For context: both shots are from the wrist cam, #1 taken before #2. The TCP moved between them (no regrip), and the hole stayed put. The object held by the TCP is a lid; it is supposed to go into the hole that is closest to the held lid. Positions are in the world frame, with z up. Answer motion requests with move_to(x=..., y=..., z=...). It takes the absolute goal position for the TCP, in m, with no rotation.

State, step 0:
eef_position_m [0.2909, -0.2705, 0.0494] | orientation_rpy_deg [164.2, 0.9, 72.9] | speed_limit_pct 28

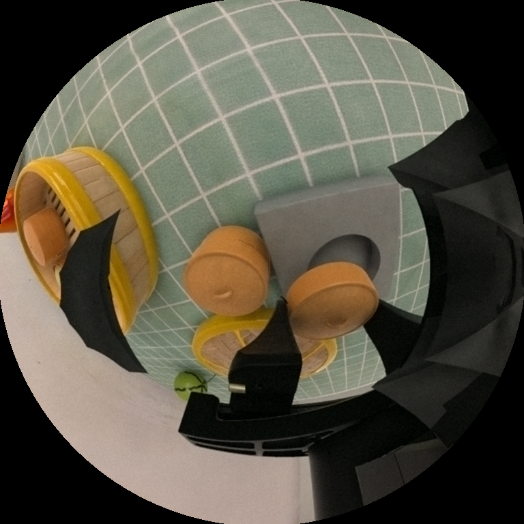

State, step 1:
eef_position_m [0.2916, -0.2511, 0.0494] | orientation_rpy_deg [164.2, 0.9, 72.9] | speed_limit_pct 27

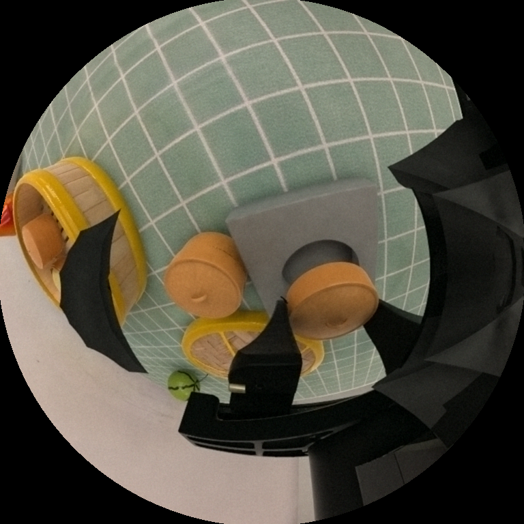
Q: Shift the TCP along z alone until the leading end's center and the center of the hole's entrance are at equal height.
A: move_to(x=0.2916, y=-0.2511, z=0.0303)
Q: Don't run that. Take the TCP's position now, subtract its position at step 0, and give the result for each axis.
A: [0.0007, 0.0194, 0.0000]
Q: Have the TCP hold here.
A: move_to(x=0.2916, y=-0.2511, z=0.0494)
